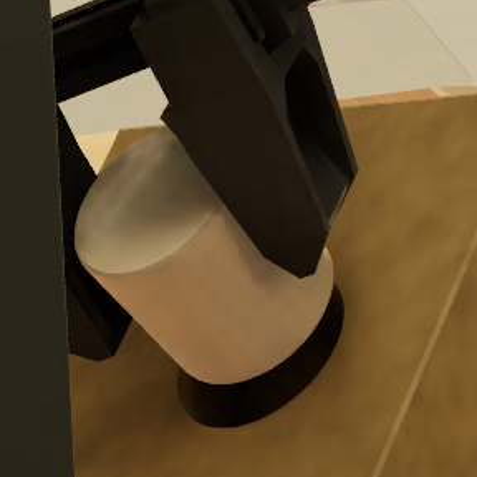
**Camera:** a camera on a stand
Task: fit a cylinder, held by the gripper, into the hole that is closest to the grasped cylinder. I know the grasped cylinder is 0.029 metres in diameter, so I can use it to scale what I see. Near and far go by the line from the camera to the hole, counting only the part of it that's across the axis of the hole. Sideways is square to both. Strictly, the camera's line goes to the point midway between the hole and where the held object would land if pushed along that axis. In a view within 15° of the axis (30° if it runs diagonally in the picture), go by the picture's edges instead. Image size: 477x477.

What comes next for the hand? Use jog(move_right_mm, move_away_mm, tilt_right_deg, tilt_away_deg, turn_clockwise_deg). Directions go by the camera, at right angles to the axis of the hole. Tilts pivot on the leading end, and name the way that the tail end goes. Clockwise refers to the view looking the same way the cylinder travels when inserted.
jog(-3.6, -3.0, 1, 2, 0)
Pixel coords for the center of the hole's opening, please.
x=259, y=347
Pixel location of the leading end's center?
x=256, y=309
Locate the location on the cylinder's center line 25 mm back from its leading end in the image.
x=168, y=216
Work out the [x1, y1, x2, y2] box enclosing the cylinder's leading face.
[178, 233, 336, 387]
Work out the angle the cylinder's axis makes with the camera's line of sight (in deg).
51 deg
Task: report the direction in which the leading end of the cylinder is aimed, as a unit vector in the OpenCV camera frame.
[0.58, 0.55, 0.60]
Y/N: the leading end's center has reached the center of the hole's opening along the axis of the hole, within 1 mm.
No
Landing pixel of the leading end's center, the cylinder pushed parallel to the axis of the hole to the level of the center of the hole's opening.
x=268, y=323
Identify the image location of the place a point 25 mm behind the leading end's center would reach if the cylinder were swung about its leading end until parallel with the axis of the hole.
x=167, y=212
